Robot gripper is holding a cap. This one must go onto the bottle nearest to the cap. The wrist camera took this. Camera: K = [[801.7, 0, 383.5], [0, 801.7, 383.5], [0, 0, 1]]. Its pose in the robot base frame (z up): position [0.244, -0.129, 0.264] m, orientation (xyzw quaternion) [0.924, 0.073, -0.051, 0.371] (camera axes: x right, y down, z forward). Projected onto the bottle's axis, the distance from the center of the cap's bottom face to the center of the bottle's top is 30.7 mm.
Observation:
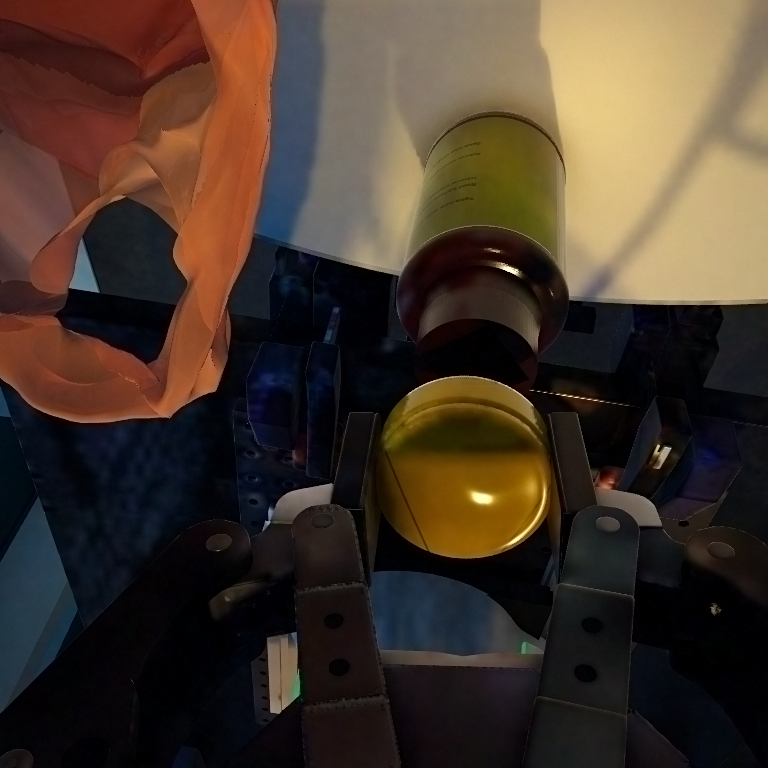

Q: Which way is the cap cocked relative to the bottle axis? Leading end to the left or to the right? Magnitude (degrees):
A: 2 degrees left
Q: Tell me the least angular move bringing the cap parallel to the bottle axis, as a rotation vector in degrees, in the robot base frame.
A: [16, -1, 0]
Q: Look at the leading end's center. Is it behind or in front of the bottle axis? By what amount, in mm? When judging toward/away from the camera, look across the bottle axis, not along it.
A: 0.5 mm in front
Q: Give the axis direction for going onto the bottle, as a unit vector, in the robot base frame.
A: [0.00, 0.00, -1.00]
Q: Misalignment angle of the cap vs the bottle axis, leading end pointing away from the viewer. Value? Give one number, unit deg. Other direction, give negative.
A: 16
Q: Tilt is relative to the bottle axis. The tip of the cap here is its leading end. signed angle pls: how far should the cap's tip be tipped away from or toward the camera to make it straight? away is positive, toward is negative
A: -16°
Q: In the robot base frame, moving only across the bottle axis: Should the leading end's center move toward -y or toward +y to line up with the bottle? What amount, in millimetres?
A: 0.5 mm -y
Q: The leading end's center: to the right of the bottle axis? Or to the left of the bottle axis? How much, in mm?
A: 0.4 mm left
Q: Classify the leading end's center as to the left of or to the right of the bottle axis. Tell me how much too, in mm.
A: 0.4 mm left
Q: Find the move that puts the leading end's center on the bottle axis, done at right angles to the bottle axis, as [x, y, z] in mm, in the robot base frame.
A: [0.4, -0.5, 0.0]
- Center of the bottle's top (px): [474, 366]
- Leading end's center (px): [464, 451]
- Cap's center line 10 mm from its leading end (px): [463, 474]
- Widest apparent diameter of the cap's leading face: 170 px
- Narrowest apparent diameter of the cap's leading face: 143 px
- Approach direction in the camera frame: [0.15, -0.68, 0.72]
